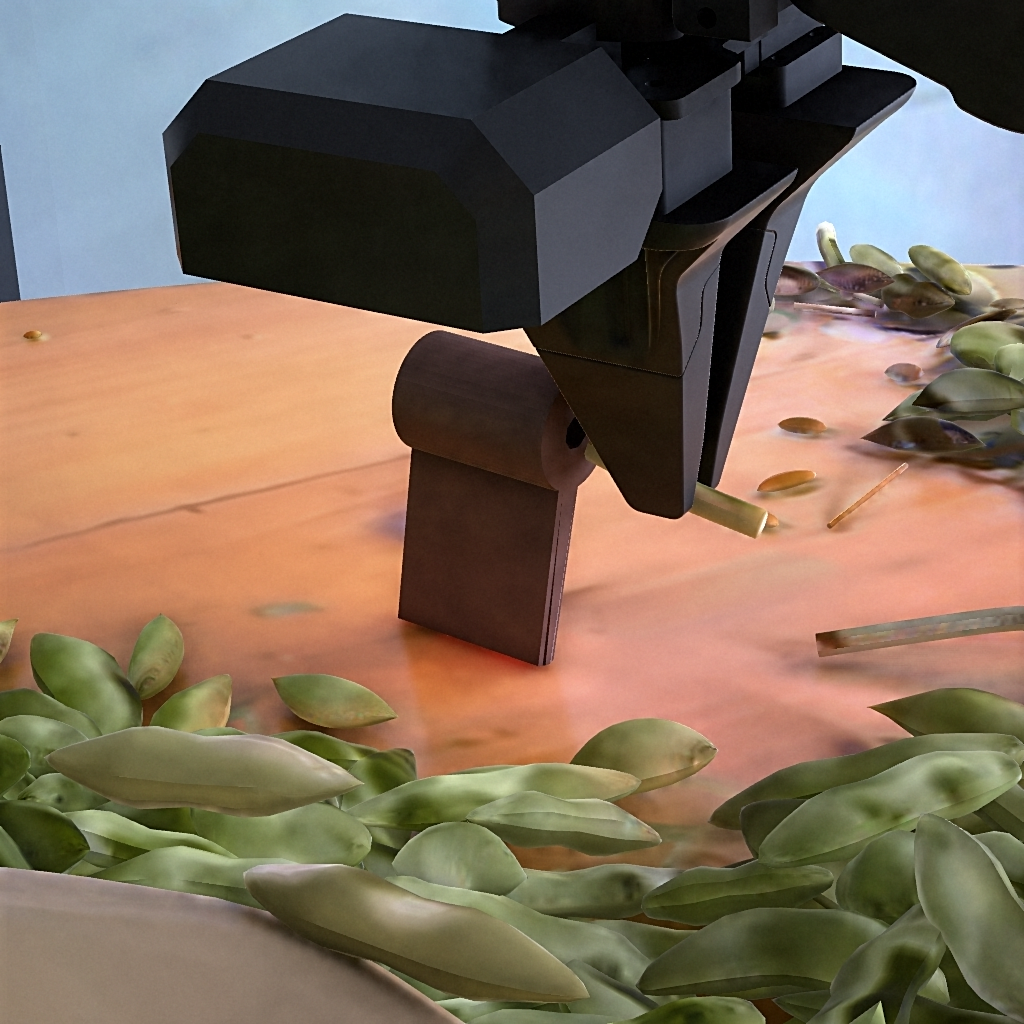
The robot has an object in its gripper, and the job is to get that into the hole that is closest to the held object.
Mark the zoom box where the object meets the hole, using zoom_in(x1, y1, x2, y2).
zoom_in(540, 330, 770, 560)
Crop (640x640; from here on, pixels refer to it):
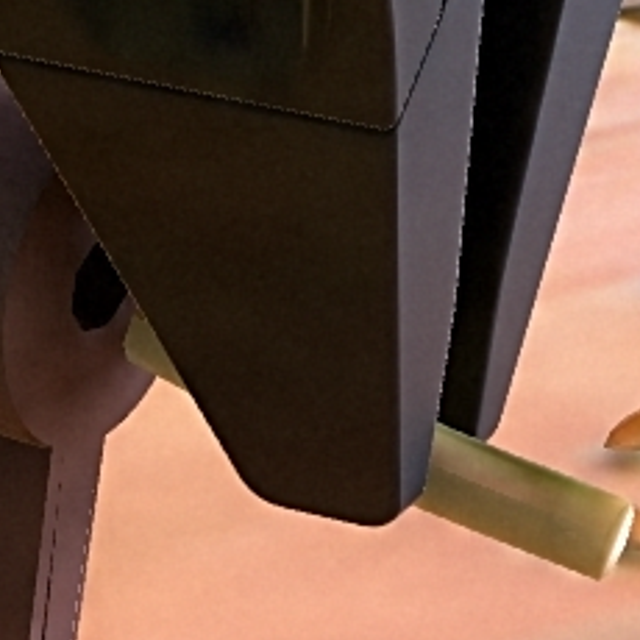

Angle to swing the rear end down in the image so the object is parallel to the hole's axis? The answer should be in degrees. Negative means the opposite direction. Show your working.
Leading end at (145, 322)
30 mm back along its center line: (552, 513)
If it were straight, that would be at (547, 438)
The difference has a component of 71.5 px down in the image
At about 16.16 px/mm, that's 71.5 / 16.16 = 4.4 mm
Its rear end leans asin(4.4 / 30) = 8° that way, so its leading end points up in the image
Answer: -8

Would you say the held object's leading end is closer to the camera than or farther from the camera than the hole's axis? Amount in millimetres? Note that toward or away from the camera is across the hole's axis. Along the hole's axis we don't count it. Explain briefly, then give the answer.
Leading end at (145, 322), hole at (102, 282)
Gap along the axis ≈ 1.7 mm
Pushed straight in, it lands at (123, 316)
Its miss has a component of 29.3 px farther from the camera
Scale that way ≈ 8.1 px/mm
Offset = 29.3 / 8.1 = 3.6 mm
Answer: farther, 3.6 mm

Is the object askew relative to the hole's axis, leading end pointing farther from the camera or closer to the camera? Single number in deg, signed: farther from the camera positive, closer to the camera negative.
-9
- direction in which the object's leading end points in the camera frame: [-0.83, -0.40, 0.38]
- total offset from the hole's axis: 4.0 mm
